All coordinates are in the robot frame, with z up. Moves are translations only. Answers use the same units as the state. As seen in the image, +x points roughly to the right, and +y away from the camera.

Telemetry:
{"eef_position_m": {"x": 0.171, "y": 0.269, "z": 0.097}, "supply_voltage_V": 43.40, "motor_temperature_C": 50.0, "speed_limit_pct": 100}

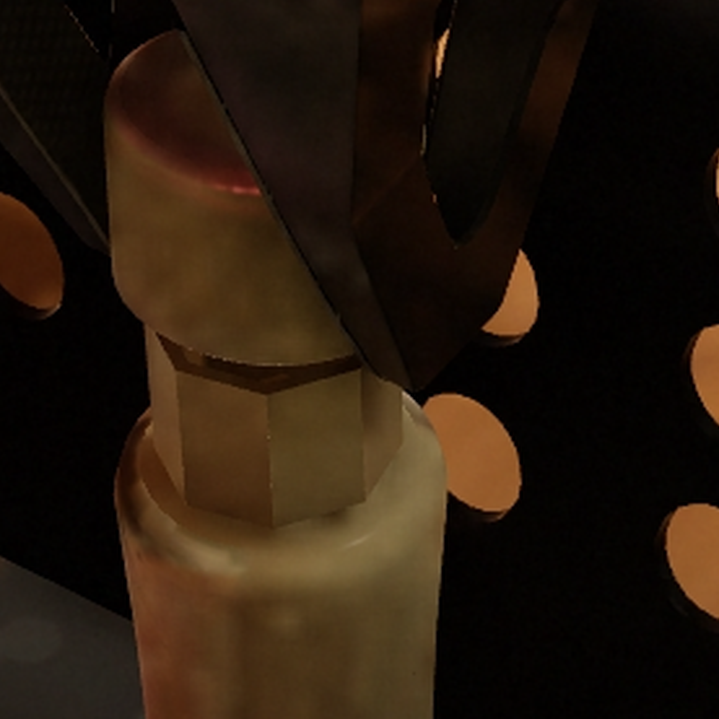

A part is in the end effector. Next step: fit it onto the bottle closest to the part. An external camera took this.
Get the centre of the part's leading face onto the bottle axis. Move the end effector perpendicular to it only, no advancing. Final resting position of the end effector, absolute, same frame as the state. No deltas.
{"x": 0.171, "y": 0.269, "z": 0.097}
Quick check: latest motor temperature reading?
50.0 C
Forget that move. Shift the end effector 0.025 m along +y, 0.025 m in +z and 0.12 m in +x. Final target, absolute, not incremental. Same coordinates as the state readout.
{"x": 0.291, "y": 0.294, "z": 0.122}
